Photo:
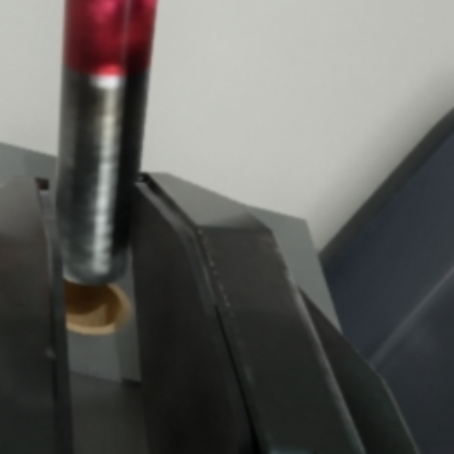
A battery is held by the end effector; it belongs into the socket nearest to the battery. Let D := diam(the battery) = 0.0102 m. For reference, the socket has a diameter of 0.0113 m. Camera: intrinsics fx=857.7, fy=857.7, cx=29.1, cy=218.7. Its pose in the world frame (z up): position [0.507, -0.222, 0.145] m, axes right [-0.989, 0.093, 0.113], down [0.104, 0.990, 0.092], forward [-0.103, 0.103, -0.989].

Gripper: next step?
Tilt the battery's rear end 12 degrees right, pivoting on its leading end. Shift the battery 2 mm to the near side. Then push it straight in.

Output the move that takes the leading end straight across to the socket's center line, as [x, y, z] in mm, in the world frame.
[0.5, 0.6, 1.4]

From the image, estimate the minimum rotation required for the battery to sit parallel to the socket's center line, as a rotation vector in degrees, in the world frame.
[-3, -5, -10]

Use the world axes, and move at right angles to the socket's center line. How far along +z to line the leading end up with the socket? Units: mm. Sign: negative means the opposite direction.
+1

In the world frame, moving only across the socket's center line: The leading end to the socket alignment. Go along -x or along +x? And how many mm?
+x, 1 mm
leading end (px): [91, 266]
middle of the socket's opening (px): [81, 298]
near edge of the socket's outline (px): [72, 324]
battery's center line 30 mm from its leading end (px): [106, 50]
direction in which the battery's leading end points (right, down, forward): [-0.02, 0.85, 0.53]
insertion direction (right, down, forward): [-0.22, 0.81, 0.54]
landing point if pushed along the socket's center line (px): [82, 291]
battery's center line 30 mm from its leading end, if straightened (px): [160, 58]
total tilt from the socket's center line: 12 degrees
